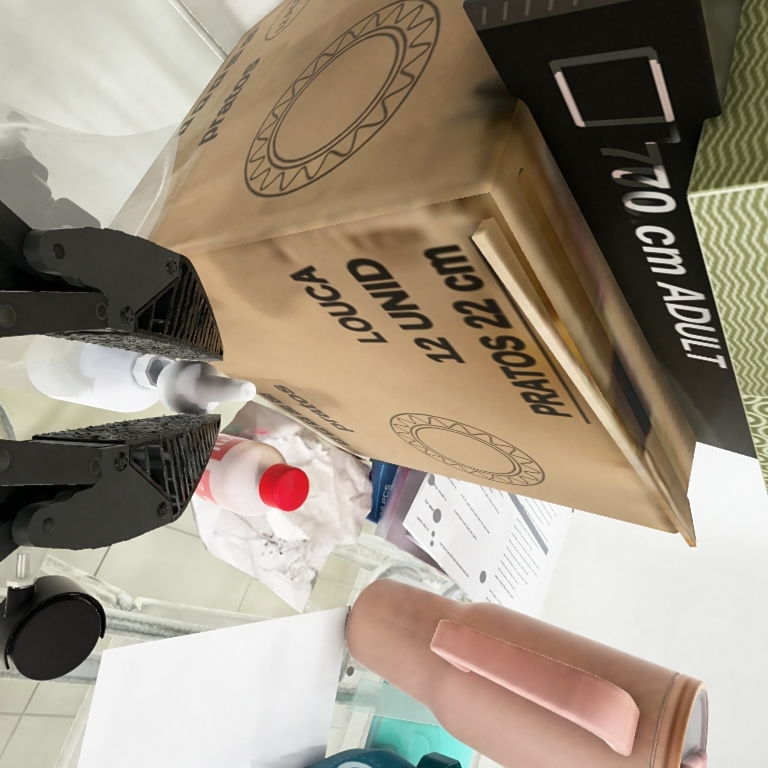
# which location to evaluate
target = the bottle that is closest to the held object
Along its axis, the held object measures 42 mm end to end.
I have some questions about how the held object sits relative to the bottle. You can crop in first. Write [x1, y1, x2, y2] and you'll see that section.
[60, 240, 280, 460]
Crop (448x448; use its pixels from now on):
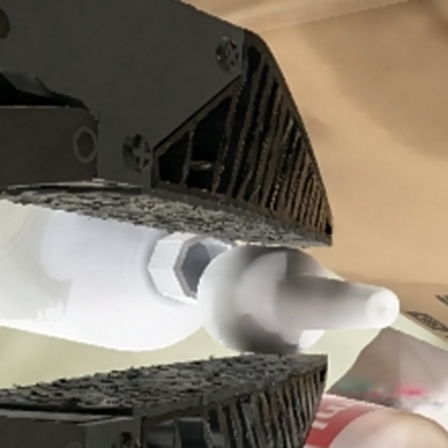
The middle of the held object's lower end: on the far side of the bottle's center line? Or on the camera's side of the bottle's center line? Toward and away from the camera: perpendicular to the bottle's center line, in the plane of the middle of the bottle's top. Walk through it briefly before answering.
Leading end at (246, 298), bottle at (210, 267)
Gap along the axis ≈ 22.0 mm
Pushed straight on, it lands at (191, 292)
Its miss has a component of 16.7 px towards the camera
Scale that way ≈ 5.04 px/mm
Offset = 16.7 / 5.04 = 3.3 mm
Answer: camera's side
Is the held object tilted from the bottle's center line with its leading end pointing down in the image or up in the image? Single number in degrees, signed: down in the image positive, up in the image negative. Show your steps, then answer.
Leading end at (246, 298)
30 mm back along its center line: (341, 304)
If it were straight, that would be at (336, 308)
The difference has a component of 3.8 px up in the image
At about 6.18 px/mm, that's 3.8 / 6.18 = 0.6 mm
Its rear end leans asin(0.6 / 30) = 1° that way, so its leading end points down in the image
Answer: +1
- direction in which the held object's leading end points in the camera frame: [-0.76, -0.03, 0.65]
